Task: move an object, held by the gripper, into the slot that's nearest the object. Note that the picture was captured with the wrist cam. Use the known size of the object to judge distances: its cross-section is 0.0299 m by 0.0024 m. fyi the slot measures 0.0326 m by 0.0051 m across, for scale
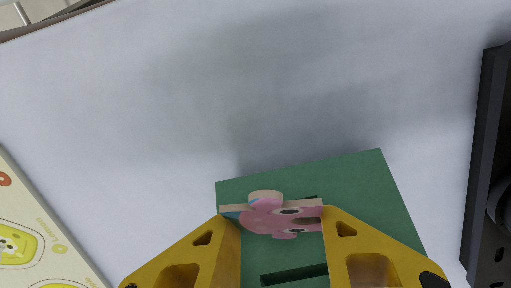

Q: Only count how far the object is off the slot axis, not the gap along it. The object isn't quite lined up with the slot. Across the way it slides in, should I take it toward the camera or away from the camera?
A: toward
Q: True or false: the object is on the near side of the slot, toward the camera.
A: False
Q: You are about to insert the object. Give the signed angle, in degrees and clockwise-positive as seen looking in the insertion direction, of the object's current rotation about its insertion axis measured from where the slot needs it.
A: +9°
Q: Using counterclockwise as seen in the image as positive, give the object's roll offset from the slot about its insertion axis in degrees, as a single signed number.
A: -9
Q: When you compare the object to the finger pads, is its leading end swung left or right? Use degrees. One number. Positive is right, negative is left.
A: 0
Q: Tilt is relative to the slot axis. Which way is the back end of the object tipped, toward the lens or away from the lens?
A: Toward the lens
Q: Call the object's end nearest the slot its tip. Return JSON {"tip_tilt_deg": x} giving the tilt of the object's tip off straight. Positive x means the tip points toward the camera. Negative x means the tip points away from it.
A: {"tip_tilt_deg": -11}
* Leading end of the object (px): (285, 236)
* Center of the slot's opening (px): (298, 274)
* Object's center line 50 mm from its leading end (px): (263, 195)
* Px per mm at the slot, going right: 2.4
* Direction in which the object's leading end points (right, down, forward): [0.19, 0.44, 0.88]
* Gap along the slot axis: 25 mm
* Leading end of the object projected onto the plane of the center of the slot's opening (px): (292, 259)
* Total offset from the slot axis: 7 mm
